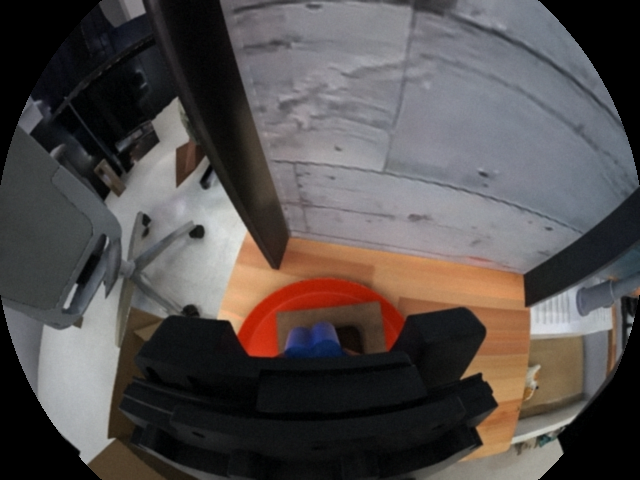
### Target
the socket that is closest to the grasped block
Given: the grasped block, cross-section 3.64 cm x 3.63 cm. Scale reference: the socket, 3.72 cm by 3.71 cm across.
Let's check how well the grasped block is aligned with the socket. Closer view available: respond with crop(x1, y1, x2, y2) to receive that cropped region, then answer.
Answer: crop(220, 280, 390, 450)
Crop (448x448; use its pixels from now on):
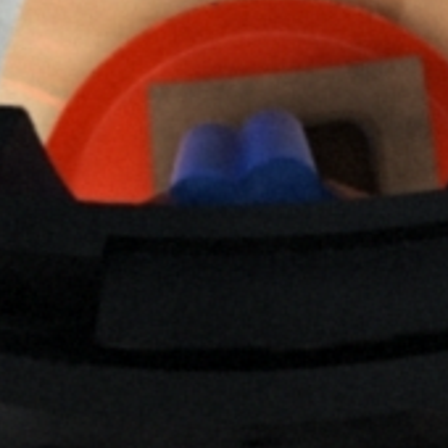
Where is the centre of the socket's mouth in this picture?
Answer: (321, 175)
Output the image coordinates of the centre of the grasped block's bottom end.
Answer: (248, 172)
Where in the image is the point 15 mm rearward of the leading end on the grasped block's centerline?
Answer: (249, 192)
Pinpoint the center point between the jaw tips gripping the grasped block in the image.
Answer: (250, 195)
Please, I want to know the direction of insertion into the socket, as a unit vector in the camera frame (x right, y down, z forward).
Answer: [0.07, 0.44, 0.90]
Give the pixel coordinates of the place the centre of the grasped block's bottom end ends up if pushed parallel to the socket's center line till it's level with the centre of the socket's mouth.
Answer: (254, 171)
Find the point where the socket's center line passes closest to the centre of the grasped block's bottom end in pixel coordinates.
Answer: (323, 177)
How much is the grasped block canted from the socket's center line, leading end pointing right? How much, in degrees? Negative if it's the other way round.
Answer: -6
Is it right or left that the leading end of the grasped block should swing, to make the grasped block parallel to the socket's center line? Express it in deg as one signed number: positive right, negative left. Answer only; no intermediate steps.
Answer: +6
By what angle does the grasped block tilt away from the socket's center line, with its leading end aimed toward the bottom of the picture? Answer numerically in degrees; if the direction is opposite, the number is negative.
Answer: -22
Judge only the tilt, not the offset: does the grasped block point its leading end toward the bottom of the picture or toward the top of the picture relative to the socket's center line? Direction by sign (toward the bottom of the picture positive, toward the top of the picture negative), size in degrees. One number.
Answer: -22
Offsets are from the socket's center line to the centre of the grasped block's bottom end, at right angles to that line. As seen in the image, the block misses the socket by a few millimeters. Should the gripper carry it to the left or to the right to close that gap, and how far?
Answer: To the right, 21.6 mm
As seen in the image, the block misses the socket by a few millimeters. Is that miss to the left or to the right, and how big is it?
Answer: To the left, 21.6 mm
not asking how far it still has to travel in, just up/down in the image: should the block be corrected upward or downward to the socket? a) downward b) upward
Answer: a
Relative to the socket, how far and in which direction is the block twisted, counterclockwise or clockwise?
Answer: It's twisted 7° counterclockwise.
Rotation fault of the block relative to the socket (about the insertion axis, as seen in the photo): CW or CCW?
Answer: CCW
